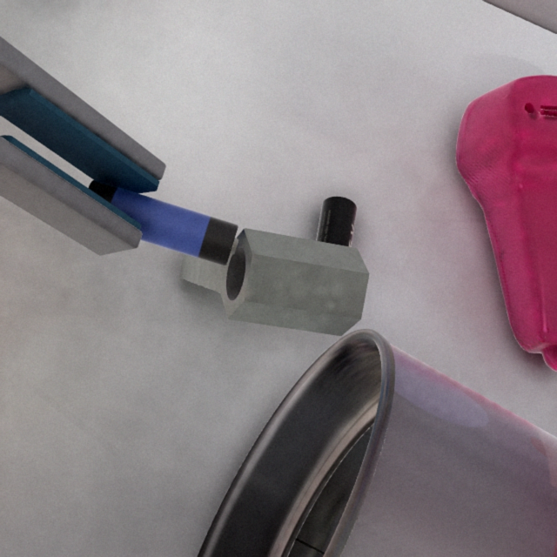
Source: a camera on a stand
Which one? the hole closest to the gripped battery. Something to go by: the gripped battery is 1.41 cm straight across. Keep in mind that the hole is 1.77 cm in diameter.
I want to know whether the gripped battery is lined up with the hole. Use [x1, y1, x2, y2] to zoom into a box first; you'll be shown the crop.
[100, 170, 290, 360]
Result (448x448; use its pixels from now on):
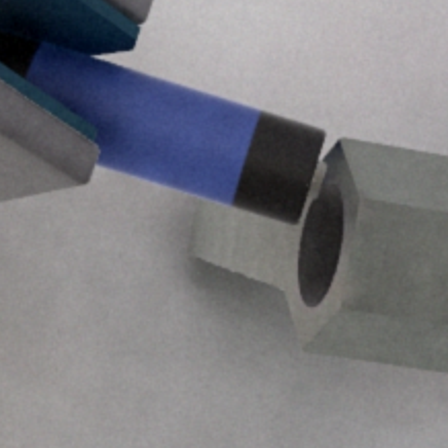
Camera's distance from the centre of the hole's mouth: 37.6 cm
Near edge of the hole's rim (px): [341, 248]
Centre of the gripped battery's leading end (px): [322, 181]
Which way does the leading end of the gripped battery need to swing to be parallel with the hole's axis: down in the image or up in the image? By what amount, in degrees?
8° up
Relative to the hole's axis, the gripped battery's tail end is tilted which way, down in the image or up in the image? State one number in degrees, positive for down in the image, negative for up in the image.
-8
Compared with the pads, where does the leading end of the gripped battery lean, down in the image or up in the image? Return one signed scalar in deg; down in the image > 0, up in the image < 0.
0
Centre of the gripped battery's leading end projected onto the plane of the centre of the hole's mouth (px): [332, 183]
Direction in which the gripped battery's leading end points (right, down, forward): [0.95, 0.30, 0.04]
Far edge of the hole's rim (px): [300, 240]
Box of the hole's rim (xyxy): [297, 180, 343, 307]
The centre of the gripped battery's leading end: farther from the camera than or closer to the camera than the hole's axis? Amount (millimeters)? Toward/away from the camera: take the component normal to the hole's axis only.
1 mm closer
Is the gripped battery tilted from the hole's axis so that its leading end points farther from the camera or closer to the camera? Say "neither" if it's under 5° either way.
Closer
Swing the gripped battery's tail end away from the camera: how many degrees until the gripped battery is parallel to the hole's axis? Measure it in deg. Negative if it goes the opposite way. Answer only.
-18
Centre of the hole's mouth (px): [320, 244]
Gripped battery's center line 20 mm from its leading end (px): [182, 138]
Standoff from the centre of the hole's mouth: 1 mm
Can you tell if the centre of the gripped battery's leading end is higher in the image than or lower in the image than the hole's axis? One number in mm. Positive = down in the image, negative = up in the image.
-8
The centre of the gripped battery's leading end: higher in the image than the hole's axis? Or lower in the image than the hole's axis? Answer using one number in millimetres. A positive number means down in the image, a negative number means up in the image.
-8
